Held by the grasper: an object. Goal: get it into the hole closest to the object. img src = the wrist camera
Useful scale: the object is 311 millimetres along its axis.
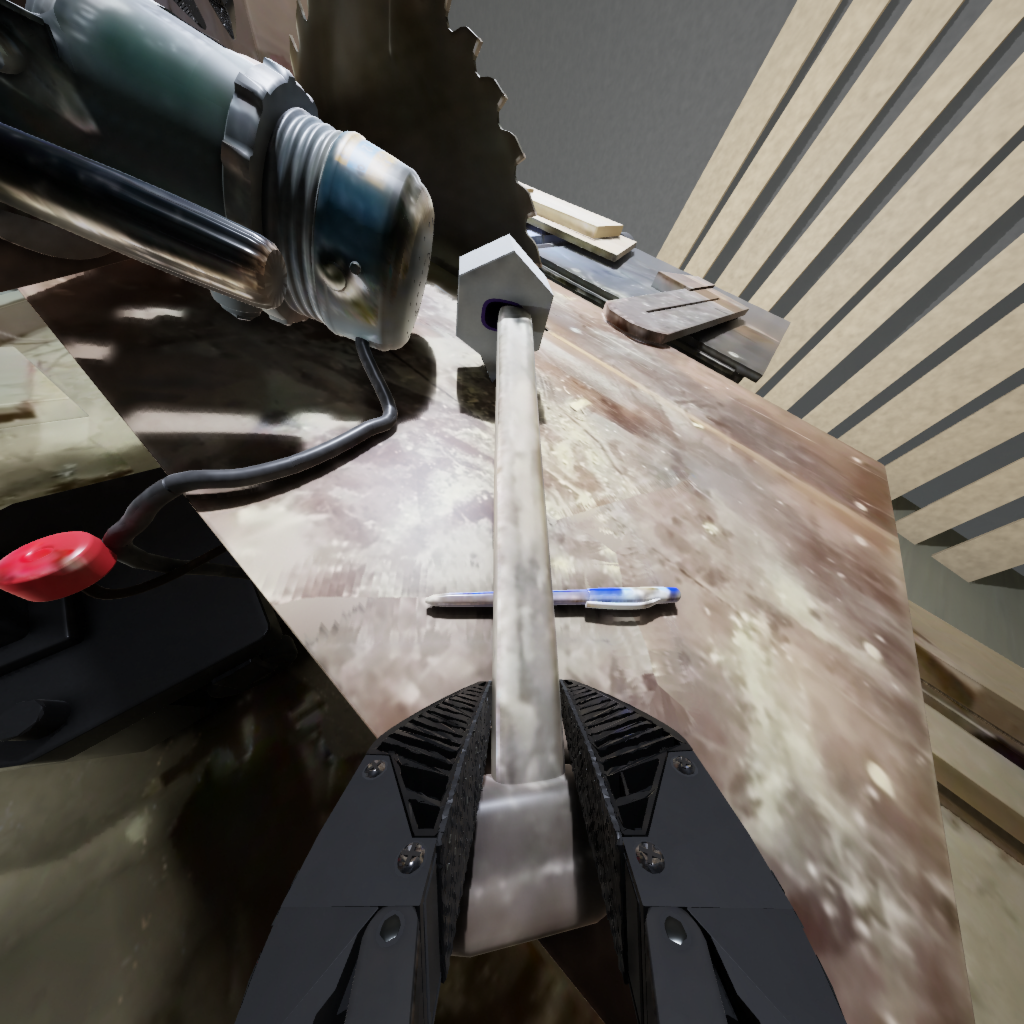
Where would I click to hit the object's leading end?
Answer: (514, 317)
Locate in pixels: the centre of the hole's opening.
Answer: (503, 316)
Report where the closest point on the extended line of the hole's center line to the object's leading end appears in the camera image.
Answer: (503, 318)
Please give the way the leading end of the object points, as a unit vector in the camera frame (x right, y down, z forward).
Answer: [-0.02, -0.89, 0.45]
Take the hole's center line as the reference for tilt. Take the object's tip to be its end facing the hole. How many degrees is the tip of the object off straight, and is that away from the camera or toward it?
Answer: 7°, toward the camera
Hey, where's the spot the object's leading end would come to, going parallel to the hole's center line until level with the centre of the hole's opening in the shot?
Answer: (514, 315)
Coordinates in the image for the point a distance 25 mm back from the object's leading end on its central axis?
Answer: (515, 337)
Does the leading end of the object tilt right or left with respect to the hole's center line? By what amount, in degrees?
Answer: 5 degrees right
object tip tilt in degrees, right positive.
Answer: 5
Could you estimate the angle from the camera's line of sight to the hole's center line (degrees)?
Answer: 22
